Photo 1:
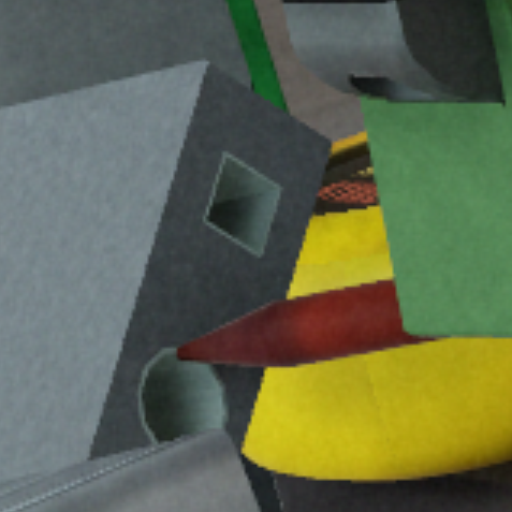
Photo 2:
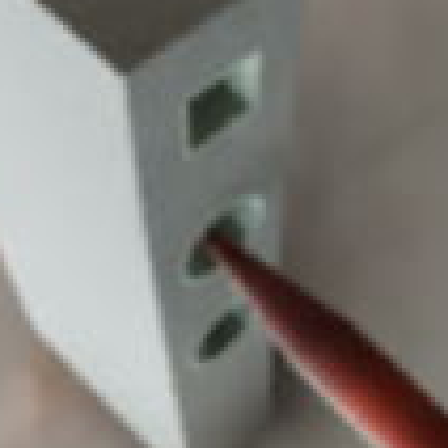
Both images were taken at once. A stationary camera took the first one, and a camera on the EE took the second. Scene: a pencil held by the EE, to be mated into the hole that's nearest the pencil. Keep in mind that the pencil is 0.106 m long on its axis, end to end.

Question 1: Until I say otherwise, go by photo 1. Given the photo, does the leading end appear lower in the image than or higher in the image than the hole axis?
higher
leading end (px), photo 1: (178, 354)
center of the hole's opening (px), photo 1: (183, 404)
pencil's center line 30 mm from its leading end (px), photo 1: (363, 318)
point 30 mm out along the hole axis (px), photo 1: (371, 367)
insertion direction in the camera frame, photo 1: [-0.66, 0.12, 0.74]
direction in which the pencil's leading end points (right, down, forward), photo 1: [-0.65, 0.11, 0.75]
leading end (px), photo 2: (205, 231)
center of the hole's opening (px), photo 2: (223, 239)
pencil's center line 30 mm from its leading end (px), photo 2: (413, 430)
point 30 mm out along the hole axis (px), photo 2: (424, 425)
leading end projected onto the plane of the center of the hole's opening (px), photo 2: (205, 231)
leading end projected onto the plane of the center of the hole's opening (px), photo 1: (178, 354)
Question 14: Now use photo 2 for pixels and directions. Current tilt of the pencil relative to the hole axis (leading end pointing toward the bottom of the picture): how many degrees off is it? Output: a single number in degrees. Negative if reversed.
-0.8
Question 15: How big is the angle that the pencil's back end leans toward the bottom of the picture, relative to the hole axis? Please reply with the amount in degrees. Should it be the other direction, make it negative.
0.8
